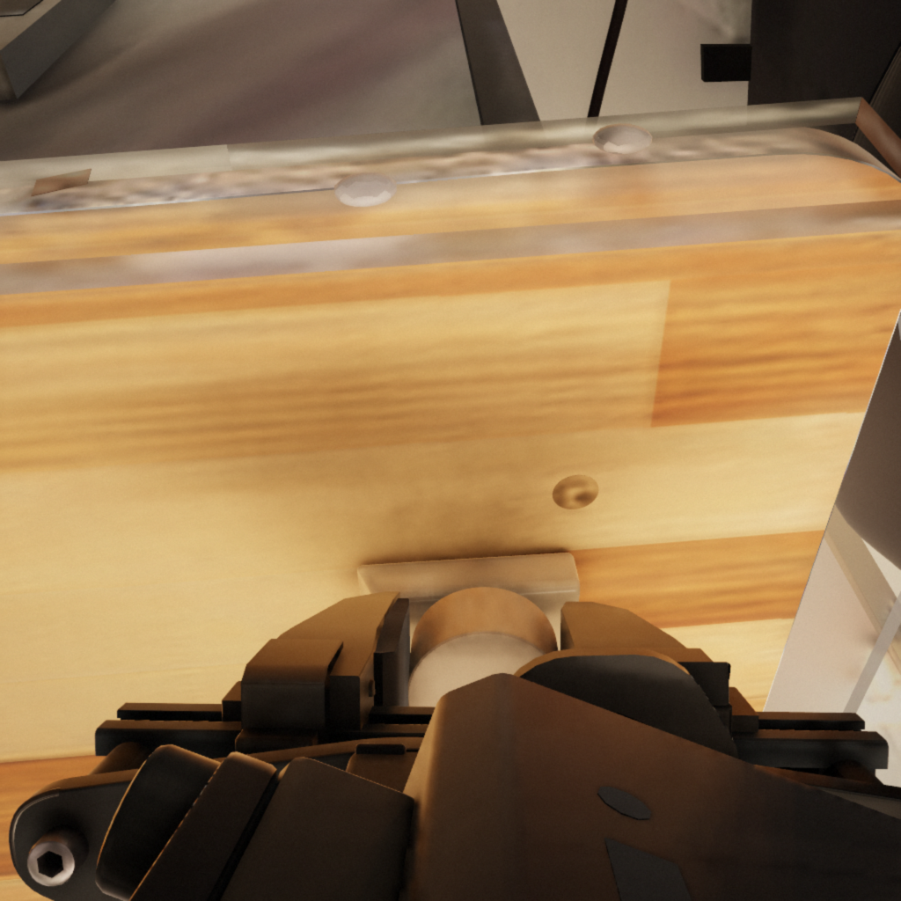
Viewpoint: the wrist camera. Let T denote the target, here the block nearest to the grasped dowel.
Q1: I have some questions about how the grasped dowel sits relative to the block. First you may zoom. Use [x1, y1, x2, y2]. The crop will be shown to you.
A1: [290, 420, 680, 810]
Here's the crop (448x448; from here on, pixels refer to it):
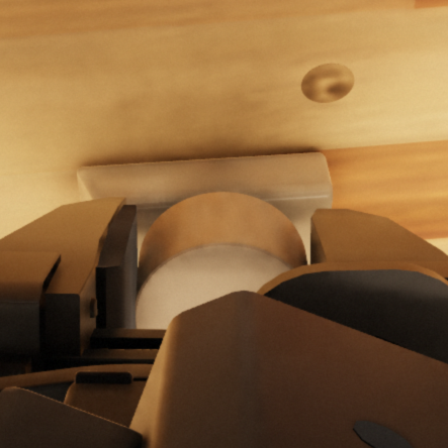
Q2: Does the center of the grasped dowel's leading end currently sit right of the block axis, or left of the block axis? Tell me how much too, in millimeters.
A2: Right, 0.6 mm
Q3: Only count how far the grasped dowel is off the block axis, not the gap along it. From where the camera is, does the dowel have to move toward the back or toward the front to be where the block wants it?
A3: back
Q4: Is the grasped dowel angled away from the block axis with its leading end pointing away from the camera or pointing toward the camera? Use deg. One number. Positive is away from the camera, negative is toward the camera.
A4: 18
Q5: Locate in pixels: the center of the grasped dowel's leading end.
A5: (222, 262)
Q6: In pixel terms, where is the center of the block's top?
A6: (216, 239)
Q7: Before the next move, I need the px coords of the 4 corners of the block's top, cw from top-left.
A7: (96, 208), (335, 192), (326, 268), (105, 283)
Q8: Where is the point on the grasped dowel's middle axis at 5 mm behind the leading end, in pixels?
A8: (223, 280)
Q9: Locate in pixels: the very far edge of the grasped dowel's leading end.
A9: (228, 329)
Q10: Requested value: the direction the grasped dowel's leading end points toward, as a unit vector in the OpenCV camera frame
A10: [0.02, -0.38, 0.92]
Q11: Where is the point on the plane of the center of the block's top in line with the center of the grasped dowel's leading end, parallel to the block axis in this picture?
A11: (216, 212)
